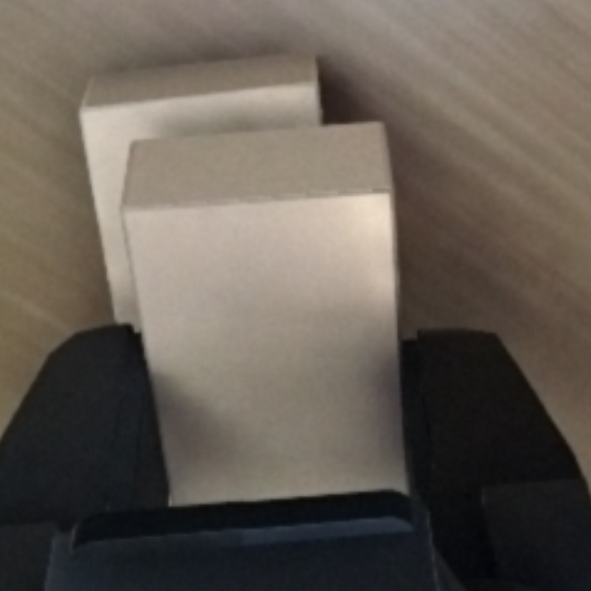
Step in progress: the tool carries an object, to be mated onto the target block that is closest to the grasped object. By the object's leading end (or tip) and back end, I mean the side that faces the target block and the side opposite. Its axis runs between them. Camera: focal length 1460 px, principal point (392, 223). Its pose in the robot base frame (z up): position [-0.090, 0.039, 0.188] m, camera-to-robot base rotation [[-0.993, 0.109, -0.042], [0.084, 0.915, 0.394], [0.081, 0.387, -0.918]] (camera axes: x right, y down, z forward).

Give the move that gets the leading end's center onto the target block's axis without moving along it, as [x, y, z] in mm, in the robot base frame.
[6.5, -0.7, 0.0]
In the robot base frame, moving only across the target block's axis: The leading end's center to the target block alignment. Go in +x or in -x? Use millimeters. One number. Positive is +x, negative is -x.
6.5
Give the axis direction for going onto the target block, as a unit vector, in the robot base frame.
[0.00, 0.00, -1.00]
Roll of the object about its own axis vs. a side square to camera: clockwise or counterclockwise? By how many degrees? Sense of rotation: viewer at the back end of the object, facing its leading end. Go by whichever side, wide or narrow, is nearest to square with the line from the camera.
counterclockwise, 5°
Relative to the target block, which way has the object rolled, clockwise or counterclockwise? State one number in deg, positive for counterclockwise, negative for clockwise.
-1
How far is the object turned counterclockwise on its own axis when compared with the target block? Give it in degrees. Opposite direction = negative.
-1
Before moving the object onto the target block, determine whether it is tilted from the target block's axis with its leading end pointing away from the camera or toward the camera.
toward
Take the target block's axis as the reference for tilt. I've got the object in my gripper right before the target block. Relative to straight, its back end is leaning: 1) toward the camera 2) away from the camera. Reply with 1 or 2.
2
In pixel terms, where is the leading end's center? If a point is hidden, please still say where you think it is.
(280, 333)
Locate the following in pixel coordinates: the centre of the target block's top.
(229, 312)
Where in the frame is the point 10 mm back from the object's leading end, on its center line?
(281, 384)
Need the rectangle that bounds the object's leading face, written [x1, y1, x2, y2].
[128, 119, 406, 514]
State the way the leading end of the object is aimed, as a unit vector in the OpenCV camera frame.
[-0.07, -0.55, 0.83]
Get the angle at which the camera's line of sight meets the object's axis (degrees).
38°
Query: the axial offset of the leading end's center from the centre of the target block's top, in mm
6.5 mm
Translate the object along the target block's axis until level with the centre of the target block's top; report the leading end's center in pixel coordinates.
(279, 311)
